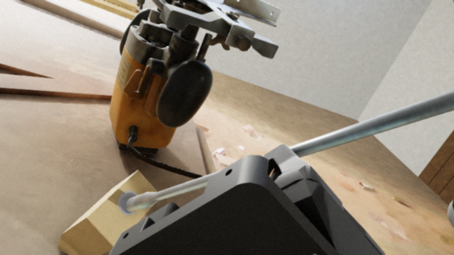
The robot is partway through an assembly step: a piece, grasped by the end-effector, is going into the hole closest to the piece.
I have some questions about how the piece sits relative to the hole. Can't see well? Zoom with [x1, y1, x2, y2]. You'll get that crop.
[90, 140, 190, 240]
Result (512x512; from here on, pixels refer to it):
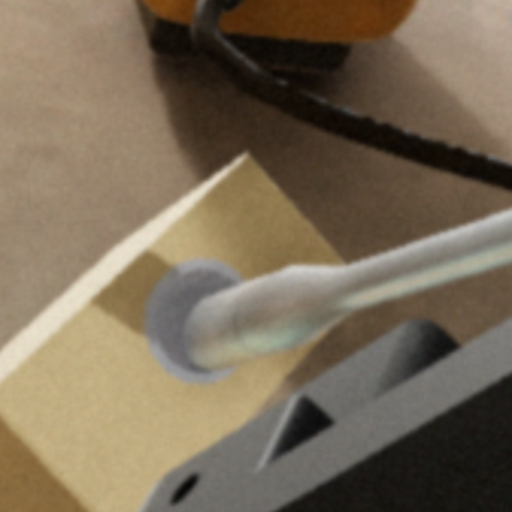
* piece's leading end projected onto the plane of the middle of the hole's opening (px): (209, 337)
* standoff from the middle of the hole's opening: 3.4 mm
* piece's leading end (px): (218, 331)
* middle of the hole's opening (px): (202, 320)
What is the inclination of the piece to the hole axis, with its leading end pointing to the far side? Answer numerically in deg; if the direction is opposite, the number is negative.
6
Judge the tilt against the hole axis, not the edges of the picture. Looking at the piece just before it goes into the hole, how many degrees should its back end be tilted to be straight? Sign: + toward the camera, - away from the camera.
-6°
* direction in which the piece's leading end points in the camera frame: [-0.65, 0.32, 0.70]
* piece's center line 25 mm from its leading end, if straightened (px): (288, 288)
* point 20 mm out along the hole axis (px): (257, 285)
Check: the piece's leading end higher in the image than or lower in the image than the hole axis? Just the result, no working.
lower
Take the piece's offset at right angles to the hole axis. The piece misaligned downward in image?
Yes
